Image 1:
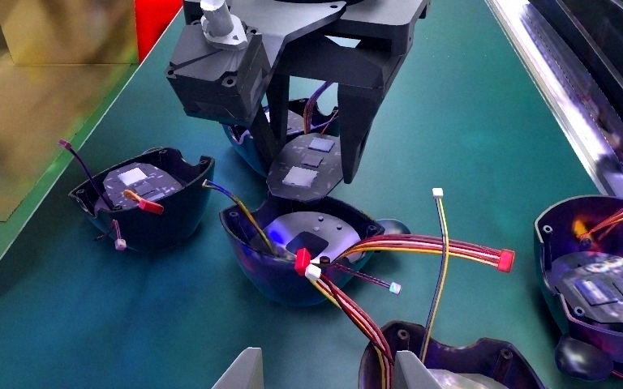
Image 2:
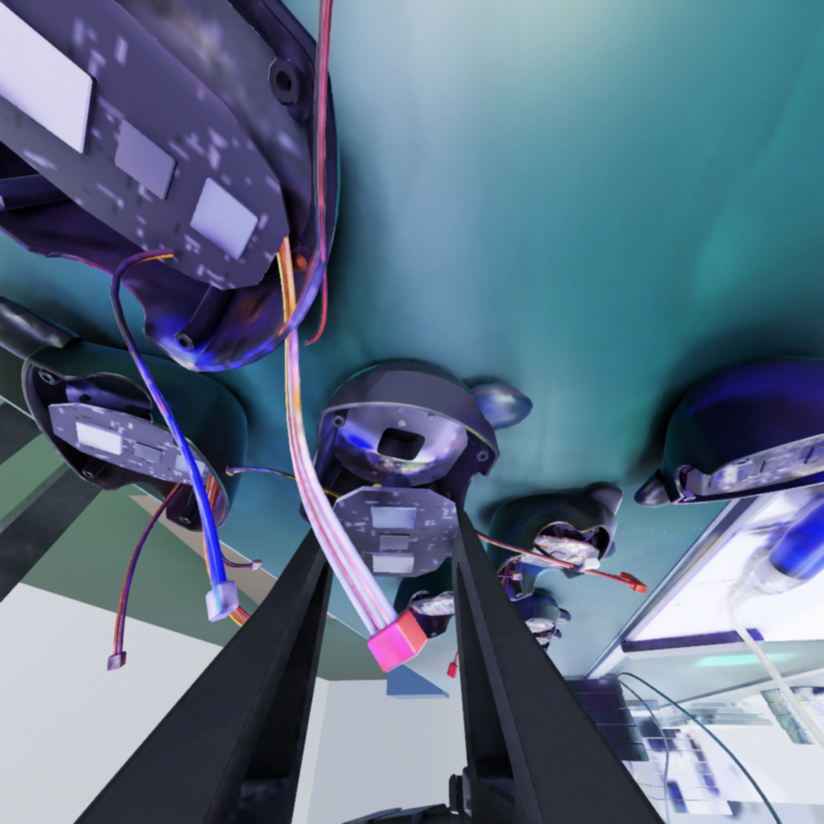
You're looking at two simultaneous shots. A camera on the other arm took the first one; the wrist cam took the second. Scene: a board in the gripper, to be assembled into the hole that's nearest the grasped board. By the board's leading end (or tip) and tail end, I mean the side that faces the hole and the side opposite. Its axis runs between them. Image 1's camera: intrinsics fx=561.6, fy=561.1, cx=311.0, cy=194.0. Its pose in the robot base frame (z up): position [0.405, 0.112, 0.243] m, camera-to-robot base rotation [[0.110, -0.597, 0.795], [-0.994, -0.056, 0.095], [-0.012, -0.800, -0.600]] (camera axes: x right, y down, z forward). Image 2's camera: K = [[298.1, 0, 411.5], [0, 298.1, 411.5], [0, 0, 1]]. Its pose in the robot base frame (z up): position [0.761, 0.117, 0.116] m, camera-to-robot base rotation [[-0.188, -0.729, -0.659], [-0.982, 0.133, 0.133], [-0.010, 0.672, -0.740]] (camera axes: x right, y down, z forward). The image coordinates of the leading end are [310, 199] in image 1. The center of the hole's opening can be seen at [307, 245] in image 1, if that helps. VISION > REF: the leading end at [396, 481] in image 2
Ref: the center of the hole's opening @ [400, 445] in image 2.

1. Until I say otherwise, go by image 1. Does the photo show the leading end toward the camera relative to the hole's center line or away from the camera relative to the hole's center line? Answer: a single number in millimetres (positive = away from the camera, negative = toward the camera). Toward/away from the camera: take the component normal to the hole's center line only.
8.7
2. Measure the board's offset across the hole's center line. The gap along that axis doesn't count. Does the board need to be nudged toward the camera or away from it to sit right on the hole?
Toward it
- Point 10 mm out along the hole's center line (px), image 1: [306, 232]
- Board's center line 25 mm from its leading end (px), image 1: [310, 164]
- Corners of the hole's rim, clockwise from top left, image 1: [282, 248], [303, 229], [331, 242], [311, 262]
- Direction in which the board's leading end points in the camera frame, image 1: [0.00, 0.79, 0.61]
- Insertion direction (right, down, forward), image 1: [0.01, 0.80, 0.60]
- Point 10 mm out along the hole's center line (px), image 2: [399, 461]
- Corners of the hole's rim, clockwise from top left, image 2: [385, 425], [428, 436], [413, 462], [374, 453]
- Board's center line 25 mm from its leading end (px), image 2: [394, 543]
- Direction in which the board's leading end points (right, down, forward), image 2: [0.00, -0.68, 0.74]
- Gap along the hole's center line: 27.7 mm
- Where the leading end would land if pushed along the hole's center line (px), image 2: [399, 432]
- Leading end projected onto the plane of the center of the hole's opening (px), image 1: [311, 235]
